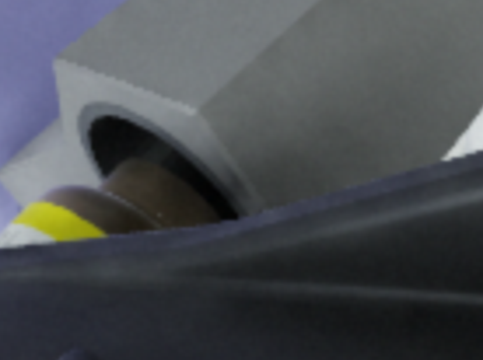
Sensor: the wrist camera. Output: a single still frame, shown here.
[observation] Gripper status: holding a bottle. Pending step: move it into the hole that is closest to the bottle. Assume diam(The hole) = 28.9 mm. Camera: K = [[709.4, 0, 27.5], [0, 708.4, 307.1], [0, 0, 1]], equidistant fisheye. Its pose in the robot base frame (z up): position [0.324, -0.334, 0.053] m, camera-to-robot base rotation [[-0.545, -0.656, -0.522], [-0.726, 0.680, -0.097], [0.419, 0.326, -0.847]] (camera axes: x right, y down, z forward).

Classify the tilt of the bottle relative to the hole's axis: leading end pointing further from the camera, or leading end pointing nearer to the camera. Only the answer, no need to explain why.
Further
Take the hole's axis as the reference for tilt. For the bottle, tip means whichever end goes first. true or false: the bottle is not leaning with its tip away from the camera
false
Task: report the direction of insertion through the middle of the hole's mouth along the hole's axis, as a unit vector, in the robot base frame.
[0.00, -1.00, 0.00]
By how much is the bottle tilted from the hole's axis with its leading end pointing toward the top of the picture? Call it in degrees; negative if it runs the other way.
4
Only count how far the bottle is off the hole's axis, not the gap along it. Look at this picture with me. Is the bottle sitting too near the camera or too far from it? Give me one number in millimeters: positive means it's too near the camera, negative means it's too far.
+6.4 mm
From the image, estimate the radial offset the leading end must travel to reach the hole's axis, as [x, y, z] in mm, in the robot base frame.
[-3.5, 0.0, -5.4]
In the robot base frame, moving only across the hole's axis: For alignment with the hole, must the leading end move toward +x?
No
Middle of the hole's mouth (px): (174, 211)
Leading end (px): (173, 213)
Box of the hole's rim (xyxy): [88, 116, 266, 300]
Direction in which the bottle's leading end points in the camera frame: [0.67, -0.72, 0.17]
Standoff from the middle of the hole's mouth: 2.4 mm
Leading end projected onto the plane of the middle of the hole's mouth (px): (188, 199)
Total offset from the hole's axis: 6.4 mm
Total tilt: 6 degrees
